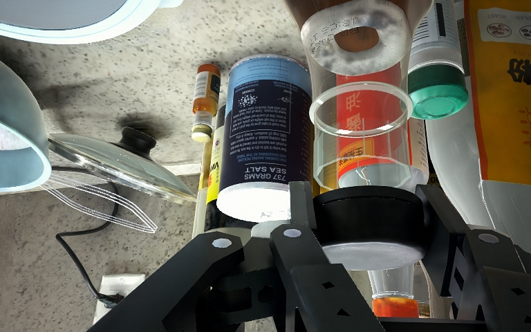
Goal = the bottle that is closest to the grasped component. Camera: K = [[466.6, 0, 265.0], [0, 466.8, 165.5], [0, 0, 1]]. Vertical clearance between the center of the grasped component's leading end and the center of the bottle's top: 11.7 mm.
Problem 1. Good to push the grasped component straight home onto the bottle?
Yes. It's lined up and straight, so guide it straight on.
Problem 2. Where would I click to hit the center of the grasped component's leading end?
x=363, y=206
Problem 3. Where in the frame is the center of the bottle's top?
x=361, y=176
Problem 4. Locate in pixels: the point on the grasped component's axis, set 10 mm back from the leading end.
x=364, y=234
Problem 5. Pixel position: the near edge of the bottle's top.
x=360, y=154
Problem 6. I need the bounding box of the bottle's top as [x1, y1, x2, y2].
[313, 154, 411, 194]
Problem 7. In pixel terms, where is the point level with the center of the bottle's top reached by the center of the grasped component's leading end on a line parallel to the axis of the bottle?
x=361, y=176
